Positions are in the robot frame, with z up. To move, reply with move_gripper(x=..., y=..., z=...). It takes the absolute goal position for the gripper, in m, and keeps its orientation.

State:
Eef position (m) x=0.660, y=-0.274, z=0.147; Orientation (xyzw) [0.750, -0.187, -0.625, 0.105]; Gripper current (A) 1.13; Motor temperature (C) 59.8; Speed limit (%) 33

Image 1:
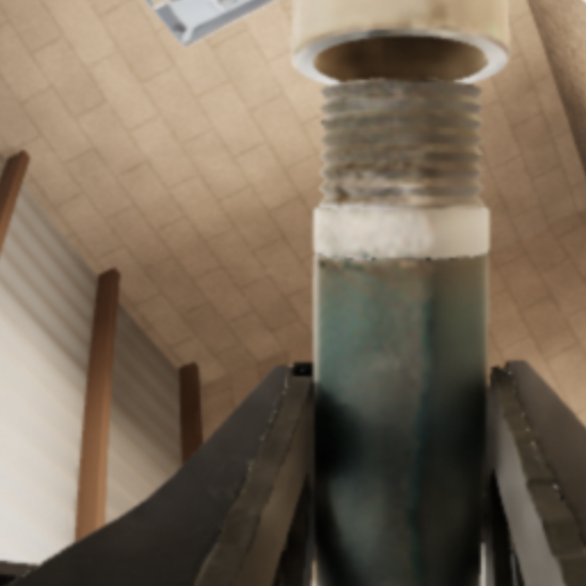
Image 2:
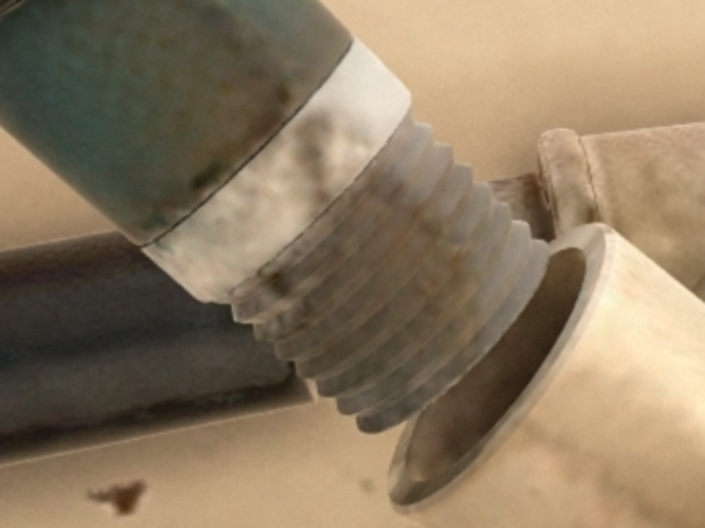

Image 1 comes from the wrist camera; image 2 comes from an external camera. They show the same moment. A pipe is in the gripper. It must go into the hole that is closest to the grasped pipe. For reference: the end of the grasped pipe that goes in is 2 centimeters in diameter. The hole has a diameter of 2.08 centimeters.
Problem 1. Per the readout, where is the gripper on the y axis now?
-0.274
